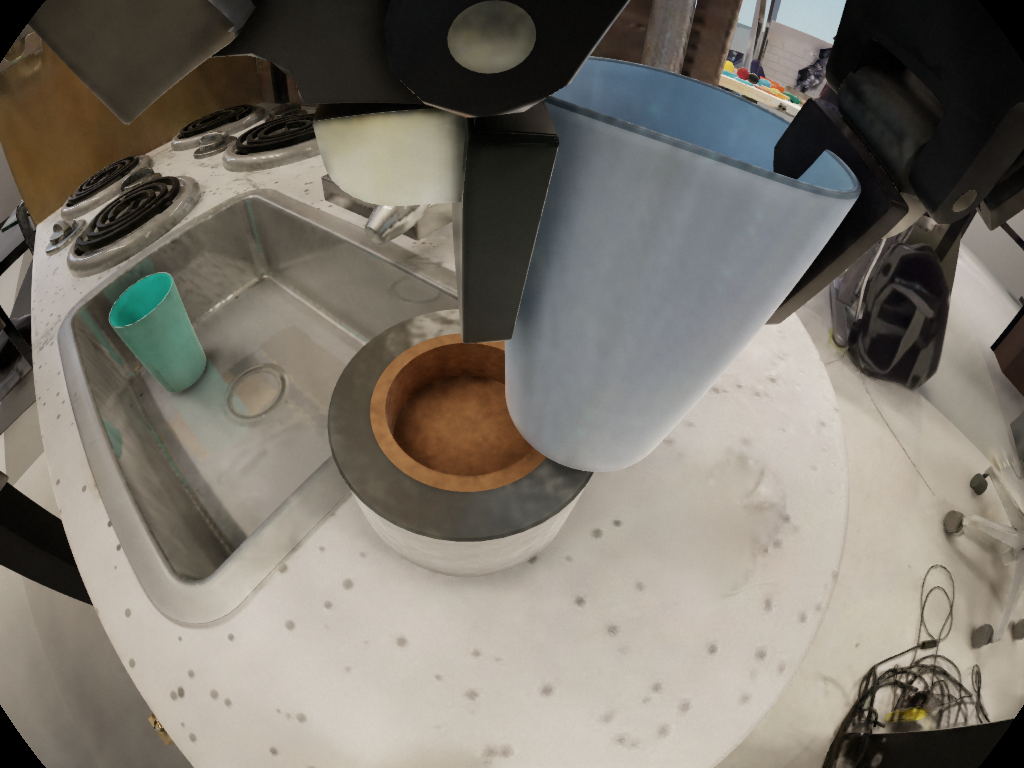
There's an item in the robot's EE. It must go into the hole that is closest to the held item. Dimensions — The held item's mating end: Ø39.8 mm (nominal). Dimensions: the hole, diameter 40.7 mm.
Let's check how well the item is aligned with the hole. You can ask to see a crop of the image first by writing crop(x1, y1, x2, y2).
crop(270, 70, 880, 680)
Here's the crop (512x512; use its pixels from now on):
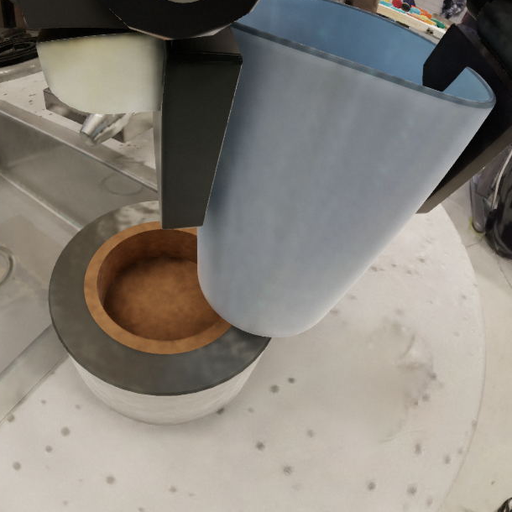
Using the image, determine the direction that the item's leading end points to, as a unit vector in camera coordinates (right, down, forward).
[-0.08, 0.60, 0.80]
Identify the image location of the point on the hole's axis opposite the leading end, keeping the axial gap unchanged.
(165, 256)
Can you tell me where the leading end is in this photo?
(267, 275)
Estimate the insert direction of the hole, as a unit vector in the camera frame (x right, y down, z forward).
[-0.09, 0.62, 0.78]
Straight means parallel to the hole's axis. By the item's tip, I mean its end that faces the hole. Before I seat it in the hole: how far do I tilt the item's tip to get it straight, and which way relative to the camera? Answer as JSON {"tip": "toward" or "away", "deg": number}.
{"tip": "toward", "deg": 2}
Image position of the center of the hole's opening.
(165, 278)
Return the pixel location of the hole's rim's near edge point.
(147, 339)
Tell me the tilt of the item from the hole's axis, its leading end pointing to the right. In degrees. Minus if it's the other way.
0
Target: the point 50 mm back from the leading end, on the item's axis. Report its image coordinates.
(325, 109)
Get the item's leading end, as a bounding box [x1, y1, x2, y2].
[197, 224, 332, 339]
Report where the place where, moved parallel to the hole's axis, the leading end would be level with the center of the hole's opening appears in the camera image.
(258, 296)
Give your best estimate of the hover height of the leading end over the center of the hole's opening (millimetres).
10 mm
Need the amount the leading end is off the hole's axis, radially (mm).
28 mm
